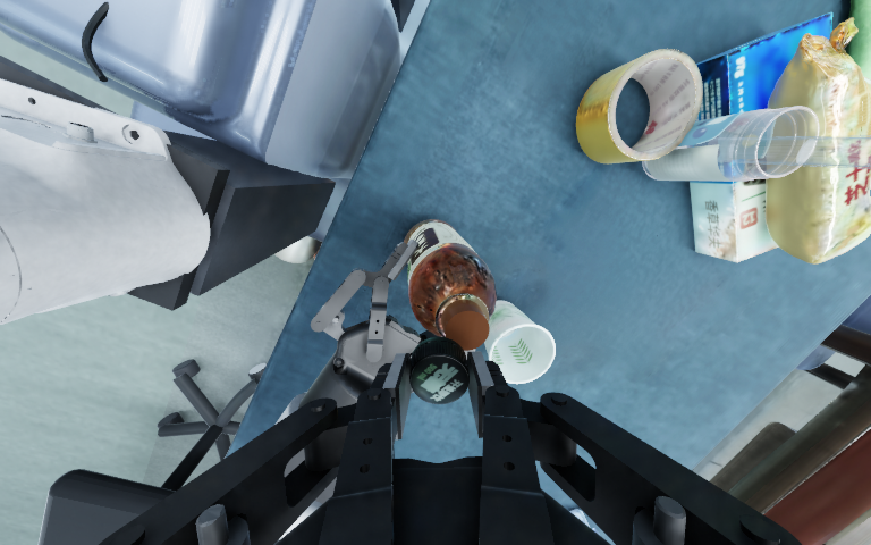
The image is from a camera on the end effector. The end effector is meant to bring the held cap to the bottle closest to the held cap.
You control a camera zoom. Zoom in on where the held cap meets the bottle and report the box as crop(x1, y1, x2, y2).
crop(340, 270, 500, 430)
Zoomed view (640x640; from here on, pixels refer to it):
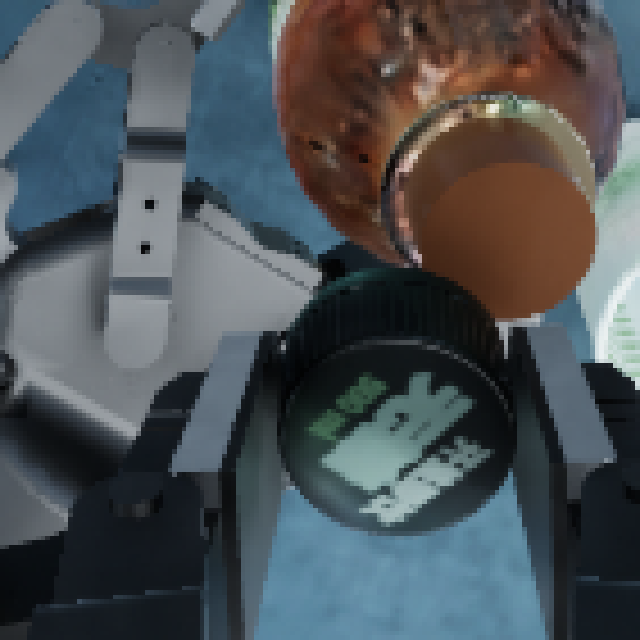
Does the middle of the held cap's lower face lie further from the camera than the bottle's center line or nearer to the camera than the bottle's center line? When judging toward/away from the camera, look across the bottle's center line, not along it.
further
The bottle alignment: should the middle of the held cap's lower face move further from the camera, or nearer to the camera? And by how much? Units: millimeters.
nearer, 10.5 mm
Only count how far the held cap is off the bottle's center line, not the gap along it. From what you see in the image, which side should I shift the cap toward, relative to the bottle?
The right
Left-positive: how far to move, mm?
-19.4 mm
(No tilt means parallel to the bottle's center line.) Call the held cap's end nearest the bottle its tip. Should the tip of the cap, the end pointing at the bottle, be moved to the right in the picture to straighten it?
No
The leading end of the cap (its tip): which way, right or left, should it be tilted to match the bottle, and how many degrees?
Left, 5°
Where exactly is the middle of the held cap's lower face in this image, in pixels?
(394, 365)
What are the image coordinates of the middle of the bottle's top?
(509, 244)
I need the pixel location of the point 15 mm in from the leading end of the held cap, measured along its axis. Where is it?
(394, 436)
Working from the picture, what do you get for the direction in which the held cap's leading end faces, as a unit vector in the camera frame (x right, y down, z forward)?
[0.01, -0.29, 0.96]
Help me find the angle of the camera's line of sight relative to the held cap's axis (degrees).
34 deg
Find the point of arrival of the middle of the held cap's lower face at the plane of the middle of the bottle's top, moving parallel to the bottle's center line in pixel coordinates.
(390, 339)
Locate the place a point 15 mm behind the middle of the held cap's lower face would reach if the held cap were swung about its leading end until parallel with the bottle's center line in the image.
(405, 438)
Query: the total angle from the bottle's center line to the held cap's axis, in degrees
5 deg
